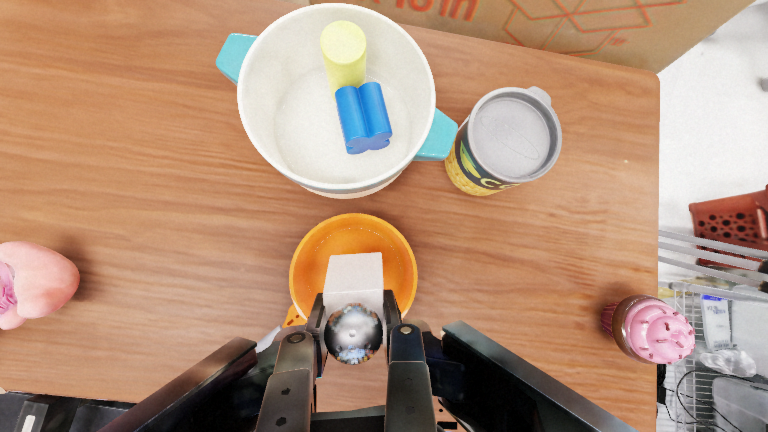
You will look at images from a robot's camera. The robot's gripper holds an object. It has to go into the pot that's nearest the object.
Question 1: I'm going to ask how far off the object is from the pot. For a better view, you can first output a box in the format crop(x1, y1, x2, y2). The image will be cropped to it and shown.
crop(280, 190, 480, 390)
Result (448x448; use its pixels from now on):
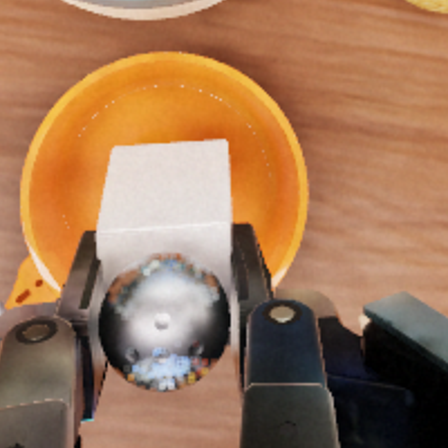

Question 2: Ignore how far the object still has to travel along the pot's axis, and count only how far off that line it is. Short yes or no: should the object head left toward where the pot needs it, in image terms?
Yes

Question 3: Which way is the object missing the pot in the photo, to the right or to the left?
It's missing it to the right.

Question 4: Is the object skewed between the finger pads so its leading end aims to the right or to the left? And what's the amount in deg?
0.6° right

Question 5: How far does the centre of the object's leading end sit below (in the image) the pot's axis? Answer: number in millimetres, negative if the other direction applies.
0.3

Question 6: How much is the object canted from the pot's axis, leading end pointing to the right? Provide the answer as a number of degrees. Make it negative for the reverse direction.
0.3

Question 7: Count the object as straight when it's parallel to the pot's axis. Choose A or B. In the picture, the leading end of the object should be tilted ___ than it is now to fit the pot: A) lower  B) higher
A

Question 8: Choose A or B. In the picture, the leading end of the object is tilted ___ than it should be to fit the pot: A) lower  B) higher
B

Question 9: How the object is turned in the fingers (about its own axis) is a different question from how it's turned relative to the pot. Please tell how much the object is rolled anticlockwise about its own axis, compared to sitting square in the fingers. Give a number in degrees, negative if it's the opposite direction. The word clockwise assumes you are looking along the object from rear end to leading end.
1.4

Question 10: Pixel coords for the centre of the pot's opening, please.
[167, 194]

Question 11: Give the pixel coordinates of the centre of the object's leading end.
[173, 196]

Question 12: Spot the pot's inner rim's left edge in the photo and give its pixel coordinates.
[29, 195]

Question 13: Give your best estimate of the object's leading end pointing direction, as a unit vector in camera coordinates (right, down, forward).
[-0.07, -0.14, 0.99]

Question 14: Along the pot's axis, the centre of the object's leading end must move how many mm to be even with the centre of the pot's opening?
Hard to tell when looking along the axis: probably 1 to 21 mm. A side view would help.

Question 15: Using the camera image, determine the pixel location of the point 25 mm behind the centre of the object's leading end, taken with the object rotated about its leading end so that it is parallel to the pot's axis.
[172, 207]

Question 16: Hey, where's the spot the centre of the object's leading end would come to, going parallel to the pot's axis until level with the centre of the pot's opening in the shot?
[174, 195]

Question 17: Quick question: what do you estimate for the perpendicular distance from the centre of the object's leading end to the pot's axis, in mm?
2.2
